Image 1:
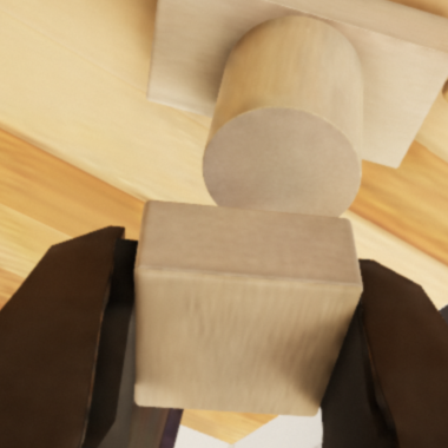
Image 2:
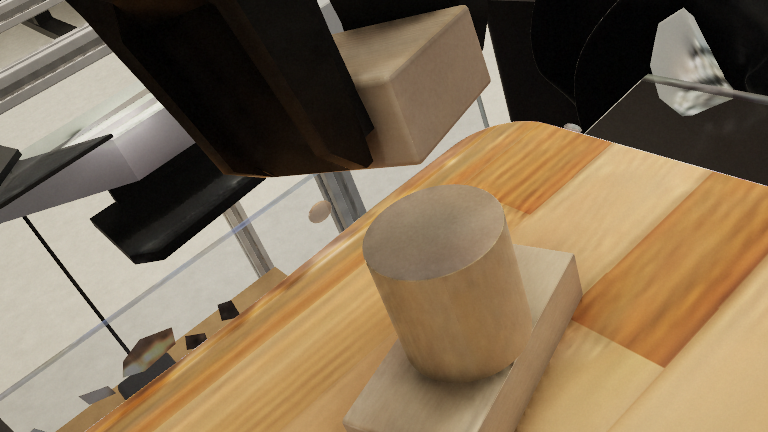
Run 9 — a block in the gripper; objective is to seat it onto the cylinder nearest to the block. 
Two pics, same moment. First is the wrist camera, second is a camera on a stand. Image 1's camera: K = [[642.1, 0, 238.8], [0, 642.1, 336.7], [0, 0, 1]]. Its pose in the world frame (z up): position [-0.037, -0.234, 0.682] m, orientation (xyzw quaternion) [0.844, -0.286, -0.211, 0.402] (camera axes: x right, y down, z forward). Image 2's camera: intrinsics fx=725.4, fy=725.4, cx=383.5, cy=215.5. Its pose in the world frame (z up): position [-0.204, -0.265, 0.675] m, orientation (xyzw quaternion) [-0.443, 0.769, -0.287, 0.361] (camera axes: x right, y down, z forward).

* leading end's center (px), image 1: [237, 284]
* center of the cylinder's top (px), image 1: [280, 177]
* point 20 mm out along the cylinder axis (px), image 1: [269, 256]
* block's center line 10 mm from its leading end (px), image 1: [237, 330]
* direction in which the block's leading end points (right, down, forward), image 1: [-0.01, -0.75, 0.66]
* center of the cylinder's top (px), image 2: [431, 228]
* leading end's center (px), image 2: [383, 130]
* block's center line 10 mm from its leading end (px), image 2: [363, 77]
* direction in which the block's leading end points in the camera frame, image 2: [0.34, 0.83, 0.44]
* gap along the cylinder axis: 27 mm
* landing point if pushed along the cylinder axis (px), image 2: [424, 244]
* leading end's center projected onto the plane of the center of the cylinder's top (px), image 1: [255, 175]
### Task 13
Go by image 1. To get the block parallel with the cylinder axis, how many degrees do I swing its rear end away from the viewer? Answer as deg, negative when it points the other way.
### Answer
6
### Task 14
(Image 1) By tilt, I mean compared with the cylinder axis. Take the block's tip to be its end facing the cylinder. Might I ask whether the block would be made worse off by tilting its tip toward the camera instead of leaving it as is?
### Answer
No
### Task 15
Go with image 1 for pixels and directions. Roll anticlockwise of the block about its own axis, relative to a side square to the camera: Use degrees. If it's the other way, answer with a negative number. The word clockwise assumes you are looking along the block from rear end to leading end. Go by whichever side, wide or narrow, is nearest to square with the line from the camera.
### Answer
-7
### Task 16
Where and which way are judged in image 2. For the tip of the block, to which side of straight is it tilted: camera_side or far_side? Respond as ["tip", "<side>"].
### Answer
["tip", "camera_side"]
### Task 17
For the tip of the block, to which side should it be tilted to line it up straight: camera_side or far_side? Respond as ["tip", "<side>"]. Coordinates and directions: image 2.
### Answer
["tip", "far_side"]
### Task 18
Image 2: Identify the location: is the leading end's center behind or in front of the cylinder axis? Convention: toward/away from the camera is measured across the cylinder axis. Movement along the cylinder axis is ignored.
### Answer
in front
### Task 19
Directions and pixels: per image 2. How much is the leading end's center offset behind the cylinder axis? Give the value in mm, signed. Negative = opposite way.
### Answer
-4
